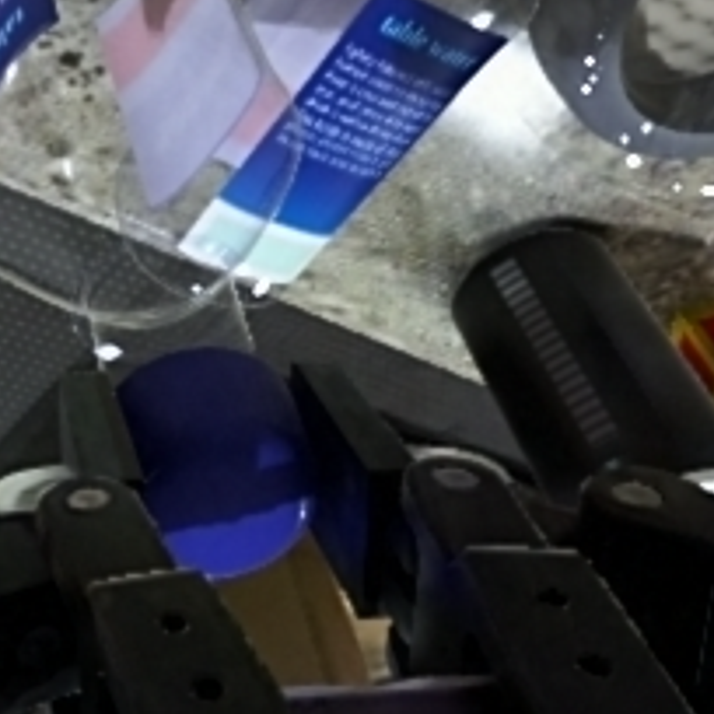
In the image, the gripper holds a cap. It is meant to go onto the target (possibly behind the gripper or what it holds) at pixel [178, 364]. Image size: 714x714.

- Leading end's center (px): (195, 425)
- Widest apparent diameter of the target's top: 154 px
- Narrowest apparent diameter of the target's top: 94 px
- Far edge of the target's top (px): (190, 408)
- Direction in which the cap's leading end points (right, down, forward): [-0.10, -0.55, 0.83]
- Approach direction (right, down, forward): [-0.16, -0.72, 0.68]
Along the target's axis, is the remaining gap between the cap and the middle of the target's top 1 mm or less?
No
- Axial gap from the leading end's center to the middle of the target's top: 12.3 mm
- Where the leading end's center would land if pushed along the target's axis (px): (178, 365)
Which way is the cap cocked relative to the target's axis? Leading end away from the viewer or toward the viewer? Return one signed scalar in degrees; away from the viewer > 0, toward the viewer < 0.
13
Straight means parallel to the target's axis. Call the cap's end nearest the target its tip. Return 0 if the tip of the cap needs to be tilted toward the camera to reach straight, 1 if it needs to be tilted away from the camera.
0
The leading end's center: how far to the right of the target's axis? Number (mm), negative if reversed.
-0.1
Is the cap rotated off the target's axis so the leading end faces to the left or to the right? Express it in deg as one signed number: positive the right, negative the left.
0
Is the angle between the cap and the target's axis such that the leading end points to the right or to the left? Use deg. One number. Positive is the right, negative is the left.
0
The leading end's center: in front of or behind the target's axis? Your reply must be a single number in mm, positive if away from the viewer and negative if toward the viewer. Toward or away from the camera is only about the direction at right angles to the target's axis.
0.2
